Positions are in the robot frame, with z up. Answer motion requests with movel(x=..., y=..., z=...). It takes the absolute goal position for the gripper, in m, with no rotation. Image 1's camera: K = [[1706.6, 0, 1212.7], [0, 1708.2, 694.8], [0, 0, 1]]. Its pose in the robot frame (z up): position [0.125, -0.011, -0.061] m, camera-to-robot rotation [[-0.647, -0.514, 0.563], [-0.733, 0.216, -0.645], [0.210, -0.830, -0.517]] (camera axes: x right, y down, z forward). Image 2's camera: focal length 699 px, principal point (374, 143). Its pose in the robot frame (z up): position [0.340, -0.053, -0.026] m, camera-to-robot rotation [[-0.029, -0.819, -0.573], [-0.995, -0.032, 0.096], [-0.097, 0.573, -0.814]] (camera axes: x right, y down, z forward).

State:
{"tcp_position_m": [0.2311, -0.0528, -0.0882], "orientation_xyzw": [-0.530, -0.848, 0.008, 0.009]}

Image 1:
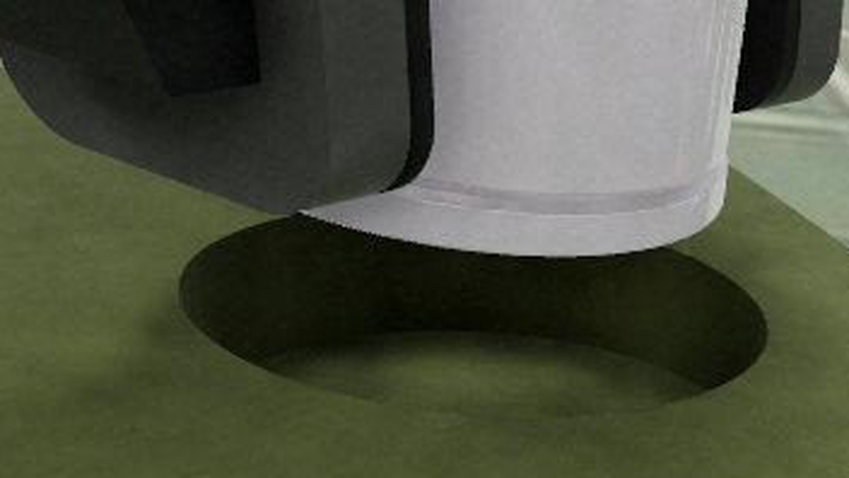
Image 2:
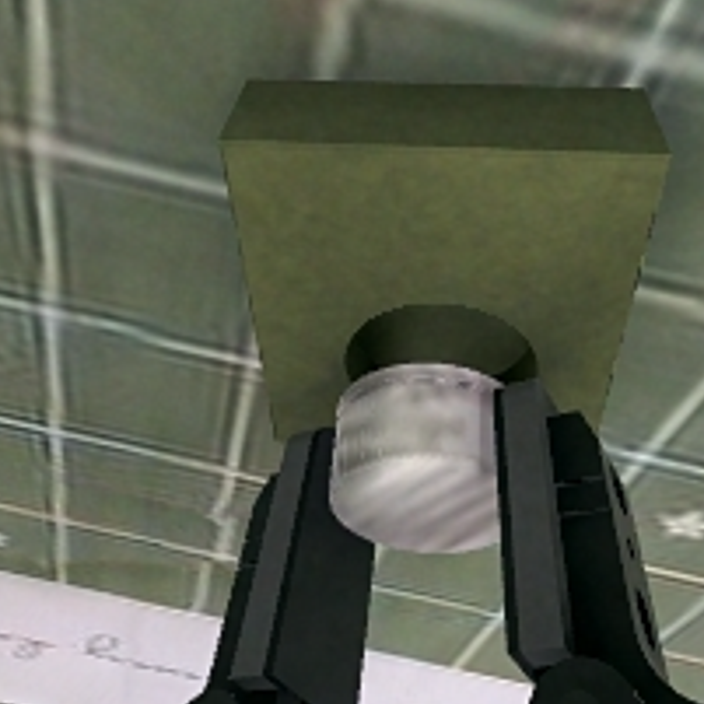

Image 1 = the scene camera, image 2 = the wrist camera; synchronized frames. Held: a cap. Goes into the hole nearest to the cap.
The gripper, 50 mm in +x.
movel(x=0.2811, y=-0.0528, z=-0.0882)
